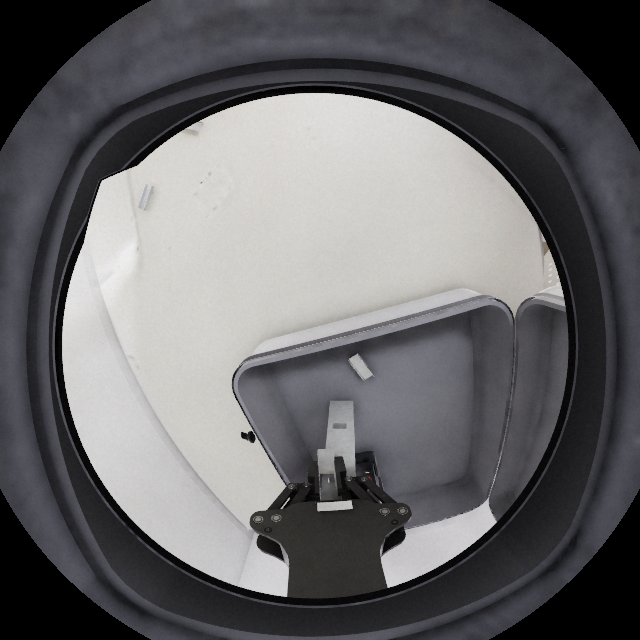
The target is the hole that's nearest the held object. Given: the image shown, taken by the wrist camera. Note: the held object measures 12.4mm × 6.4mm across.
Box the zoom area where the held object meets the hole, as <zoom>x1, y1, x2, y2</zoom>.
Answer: <zoom>270, 420, 370, 520</zoom>
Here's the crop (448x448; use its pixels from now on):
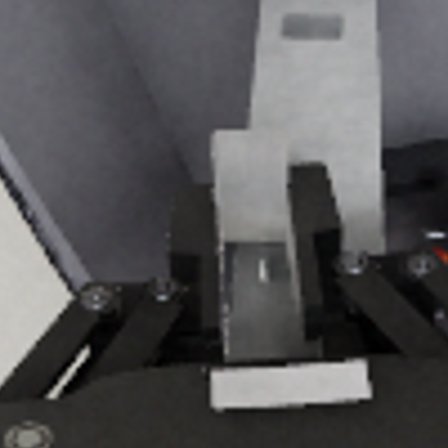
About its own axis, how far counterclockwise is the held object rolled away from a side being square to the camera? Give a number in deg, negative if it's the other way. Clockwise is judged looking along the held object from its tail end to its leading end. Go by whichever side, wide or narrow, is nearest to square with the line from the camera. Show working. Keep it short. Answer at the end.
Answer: Across its leading end, its midline runs from (220, 252) to (288, 252)
Square to the camera, that would run from (220, 254) to (288, 250)
So it's rolled about 4° clockwise
Final answer: -4
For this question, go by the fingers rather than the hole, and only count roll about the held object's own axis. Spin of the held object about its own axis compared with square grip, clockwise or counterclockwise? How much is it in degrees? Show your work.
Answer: Across its leading end, its midline runs from (220, 252) to (288, 252)
Square in the fingers, that would run from (220, 254) to (288, 250)
So it's rolled about 5° clockwise
Final answer: 5° clockwise
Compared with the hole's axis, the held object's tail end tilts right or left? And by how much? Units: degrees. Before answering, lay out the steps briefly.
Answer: Leading end at (254, 252)
30 mm back along its center line: (249, 149)
If it were straight, that would be at (250, 149)
The difference has a component of 0.6 px left
At about 6.02 px/mm, that's 0.6 / 6.02 = 0.1 mm
Its tail end leans asin(0.1 / 30) = 0° that way
Final answer: 0°
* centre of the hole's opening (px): (301, 263)
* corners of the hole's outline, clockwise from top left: (263, 245), (341, 246), (340, 281), (260, 279)
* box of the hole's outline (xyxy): [260, 245, 341, 281]
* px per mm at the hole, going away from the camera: 4.1
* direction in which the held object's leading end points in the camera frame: [0.04, 0.95, 0.30]
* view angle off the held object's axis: 37°
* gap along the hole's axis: 1.8 mm
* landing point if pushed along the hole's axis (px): (254, 257)
